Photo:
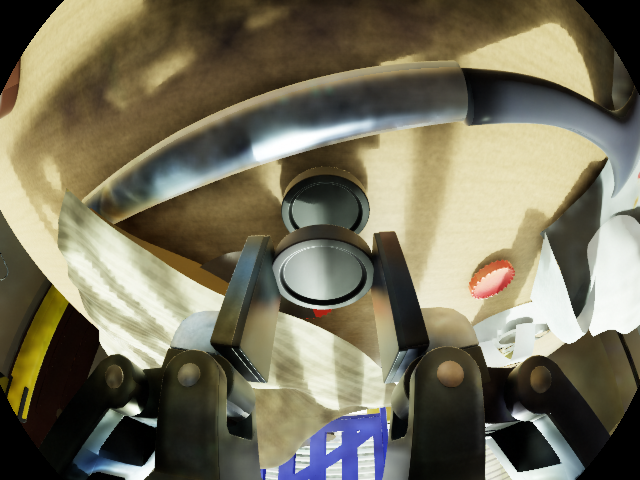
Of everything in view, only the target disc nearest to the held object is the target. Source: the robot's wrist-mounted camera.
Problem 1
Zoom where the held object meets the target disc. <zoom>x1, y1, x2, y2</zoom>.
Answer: <zoom>210, 150, 410, 350</zoom>
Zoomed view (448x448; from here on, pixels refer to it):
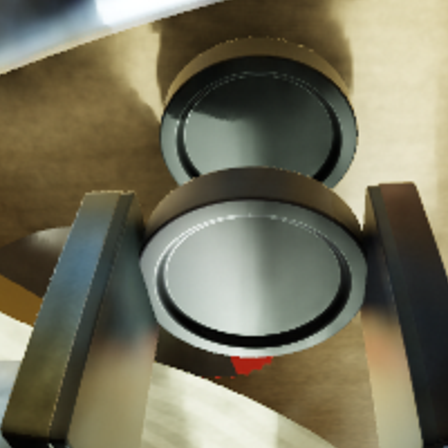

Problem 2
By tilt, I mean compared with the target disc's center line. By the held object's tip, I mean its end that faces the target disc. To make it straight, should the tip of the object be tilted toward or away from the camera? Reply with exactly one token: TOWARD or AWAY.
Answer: TOWARD

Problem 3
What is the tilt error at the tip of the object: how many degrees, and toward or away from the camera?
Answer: 4° away from the camera

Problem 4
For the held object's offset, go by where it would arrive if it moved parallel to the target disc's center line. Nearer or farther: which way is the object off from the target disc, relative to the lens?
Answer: Farther

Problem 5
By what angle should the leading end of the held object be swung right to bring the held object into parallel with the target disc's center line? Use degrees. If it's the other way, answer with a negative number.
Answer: -1

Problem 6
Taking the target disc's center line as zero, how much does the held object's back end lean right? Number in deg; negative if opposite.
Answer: -1

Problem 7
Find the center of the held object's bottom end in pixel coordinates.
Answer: (253,256)

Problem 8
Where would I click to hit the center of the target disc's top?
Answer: (258,145)

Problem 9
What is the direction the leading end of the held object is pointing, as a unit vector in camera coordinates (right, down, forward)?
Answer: [0.02, -0.62, 0.78]

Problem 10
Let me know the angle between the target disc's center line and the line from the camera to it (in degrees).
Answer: 37 degrees

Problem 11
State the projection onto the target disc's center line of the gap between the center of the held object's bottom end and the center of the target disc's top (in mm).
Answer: 17.5 mm

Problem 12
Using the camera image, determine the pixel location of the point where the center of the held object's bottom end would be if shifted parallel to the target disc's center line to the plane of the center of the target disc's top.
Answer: (253,177)

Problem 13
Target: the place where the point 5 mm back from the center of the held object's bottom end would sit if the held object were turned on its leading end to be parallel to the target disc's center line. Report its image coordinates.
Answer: (253,283)
